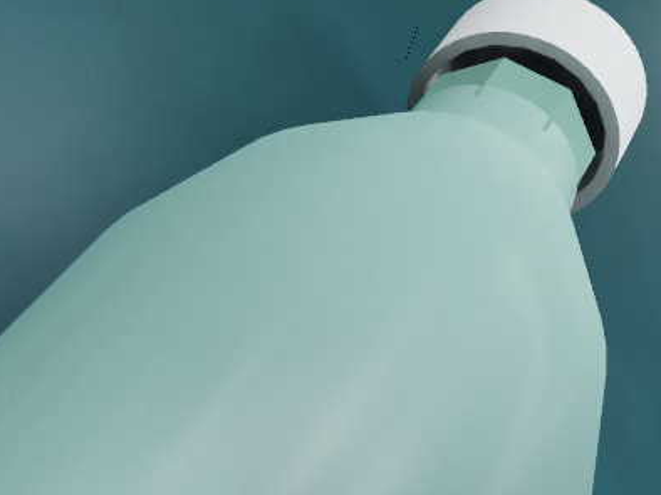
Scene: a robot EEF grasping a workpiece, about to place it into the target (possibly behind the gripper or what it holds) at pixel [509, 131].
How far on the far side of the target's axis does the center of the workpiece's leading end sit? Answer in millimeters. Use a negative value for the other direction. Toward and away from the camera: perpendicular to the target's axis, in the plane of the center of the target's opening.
-0.5

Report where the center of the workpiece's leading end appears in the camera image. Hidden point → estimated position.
(503, 140)

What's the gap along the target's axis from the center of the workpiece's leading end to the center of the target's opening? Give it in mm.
3.2 mm

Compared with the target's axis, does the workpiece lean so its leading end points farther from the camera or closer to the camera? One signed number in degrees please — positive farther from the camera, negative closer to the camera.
0.9

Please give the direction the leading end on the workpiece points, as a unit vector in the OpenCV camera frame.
[0.51, -0.57, 0.65]

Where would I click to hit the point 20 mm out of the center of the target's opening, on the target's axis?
(459, 207)

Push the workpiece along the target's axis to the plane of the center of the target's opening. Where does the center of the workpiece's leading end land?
(510, 128)

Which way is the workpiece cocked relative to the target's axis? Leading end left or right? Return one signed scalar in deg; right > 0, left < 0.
0.8

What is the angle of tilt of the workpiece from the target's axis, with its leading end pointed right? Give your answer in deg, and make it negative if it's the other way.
0.8

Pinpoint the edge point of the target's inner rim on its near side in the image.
(555, 59)
